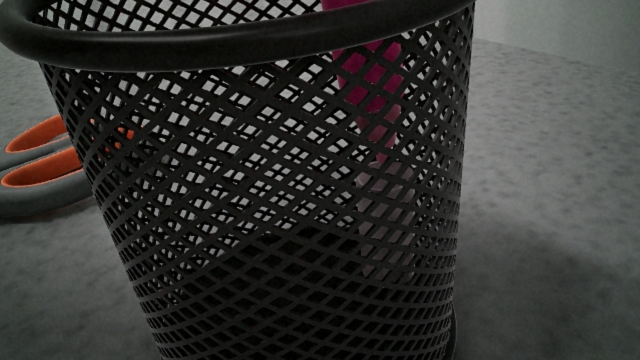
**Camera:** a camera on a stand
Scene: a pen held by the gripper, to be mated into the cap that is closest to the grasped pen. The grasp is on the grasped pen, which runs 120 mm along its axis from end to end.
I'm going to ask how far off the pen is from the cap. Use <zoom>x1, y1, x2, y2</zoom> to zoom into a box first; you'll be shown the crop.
<zoom>340, 70, 490, 220</zoom>
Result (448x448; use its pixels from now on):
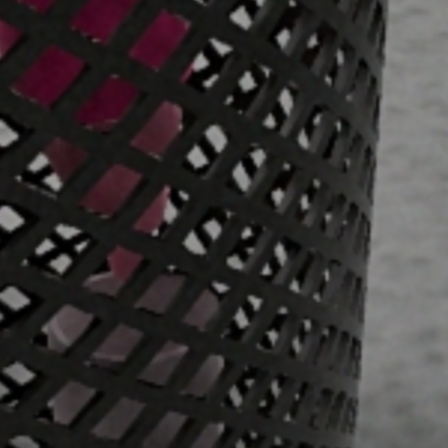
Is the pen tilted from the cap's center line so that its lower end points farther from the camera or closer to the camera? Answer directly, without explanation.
farther
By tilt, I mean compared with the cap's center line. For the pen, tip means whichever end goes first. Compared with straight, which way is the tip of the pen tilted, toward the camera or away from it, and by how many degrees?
Away from the camera, 11°
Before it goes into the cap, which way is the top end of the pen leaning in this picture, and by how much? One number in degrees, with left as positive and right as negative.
6°
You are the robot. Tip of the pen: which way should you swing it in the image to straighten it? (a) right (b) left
b
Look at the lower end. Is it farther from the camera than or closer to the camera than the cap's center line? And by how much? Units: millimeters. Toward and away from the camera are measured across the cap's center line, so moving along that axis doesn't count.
0 mm
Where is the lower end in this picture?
(133, 275)
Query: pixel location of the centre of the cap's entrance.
(134, 313)
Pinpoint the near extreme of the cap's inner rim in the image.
(135, 356)
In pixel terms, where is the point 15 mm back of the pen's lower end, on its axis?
(111, 143)
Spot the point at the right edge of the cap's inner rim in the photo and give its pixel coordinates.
(213, 310)
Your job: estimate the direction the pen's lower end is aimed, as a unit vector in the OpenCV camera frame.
[0.21, 0.72, 0.66]
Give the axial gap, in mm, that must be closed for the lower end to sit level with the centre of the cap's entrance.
4 mm
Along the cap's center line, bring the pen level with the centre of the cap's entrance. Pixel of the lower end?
(135, 312)
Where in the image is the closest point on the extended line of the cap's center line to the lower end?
(132, 276)
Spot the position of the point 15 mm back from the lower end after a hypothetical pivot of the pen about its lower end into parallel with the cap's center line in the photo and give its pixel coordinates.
(128, 125)
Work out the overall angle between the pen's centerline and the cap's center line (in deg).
12
